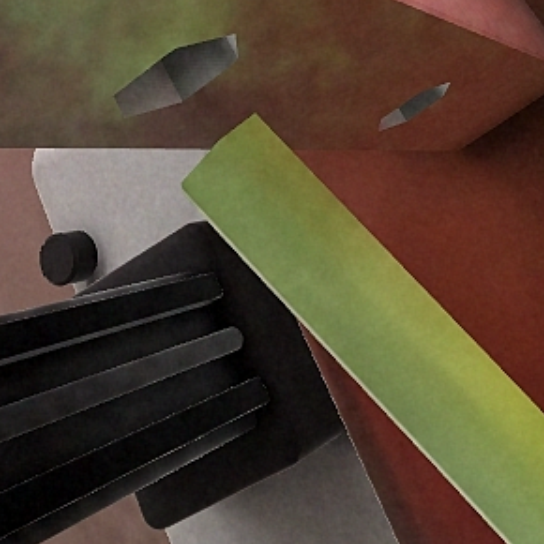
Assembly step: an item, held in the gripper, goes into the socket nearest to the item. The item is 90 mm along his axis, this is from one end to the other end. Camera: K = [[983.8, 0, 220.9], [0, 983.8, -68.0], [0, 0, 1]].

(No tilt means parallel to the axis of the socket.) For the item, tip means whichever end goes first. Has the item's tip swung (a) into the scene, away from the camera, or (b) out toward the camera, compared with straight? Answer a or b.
b

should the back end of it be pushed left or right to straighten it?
left

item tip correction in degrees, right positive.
14
